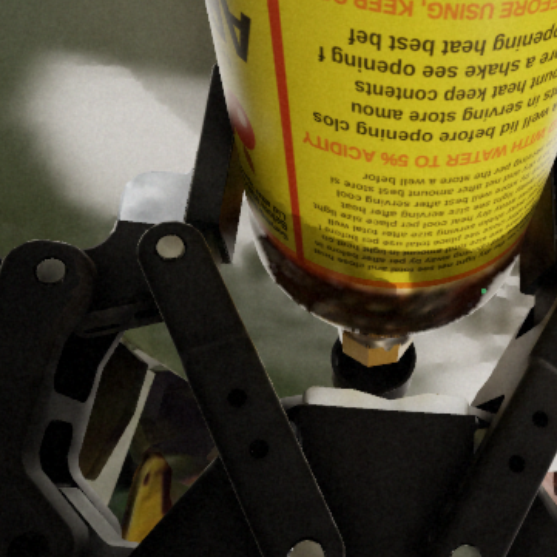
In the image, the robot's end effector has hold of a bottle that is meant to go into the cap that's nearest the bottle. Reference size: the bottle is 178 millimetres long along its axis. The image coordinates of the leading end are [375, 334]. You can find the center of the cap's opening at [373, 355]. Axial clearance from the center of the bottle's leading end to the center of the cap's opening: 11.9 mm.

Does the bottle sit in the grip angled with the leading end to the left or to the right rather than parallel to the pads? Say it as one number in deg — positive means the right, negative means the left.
6
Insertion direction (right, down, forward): [-0.11, 0.54, 0.83]
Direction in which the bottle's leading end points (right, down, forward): [-0.10, 0.54, 0.84]
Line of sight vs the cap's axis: 29°
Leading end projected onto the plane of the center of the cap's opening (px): [373, 351]
